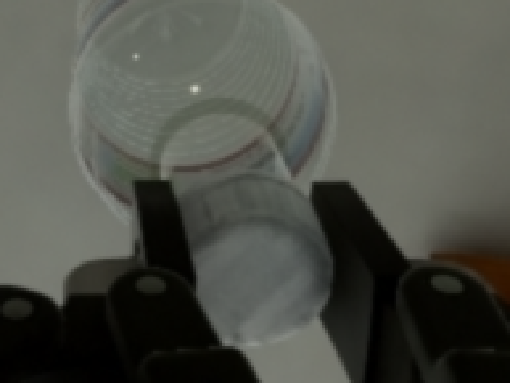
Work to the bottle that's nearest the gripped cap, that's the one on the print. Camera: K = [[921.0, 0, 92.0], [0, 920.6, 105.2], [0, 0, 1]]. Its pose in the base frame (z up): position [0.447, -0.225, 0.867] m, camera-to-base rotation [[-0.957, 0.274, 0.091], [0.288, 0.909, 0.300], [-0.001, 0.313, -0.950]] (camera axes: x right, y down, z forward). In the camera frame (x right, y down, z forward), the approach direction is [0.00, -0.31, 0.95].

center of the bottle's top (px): x=219, y=168
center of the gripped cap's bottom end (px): x=240, y=235
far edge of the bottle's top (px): x=240, y=229
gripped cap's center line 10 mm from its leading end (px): x=249, y=269
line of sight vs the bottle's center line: 23°
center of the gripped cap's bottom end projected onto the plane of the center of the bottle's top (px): x=222, y=182
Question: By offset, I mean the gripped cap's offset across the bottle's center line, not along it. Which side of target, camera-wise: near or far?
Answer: Far.
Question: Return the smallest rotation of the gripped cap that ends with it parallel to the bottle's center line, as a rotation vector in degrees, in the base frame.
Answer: [8, -1, 0]
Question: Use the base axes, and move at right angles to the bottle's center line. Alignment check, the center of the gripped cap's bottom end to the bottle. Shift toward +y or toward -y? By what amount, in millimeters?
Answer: 3.2 mm -y
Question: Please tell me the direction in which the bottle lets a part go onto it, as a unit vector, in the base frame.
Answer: [0.00, 0.00, -1.00]
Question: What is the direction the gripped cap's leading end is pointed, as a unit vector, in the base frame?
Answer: [-0.02, -0.14, -0.99]
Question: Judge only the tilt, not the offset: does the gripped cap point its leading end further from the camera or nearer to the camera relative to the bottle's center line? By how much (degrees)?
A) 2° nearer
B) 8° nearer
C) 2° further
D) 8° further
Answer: B
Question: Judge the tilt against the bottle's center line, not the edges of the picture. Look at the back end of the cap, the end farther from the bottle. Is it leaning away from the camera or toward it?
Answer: Away
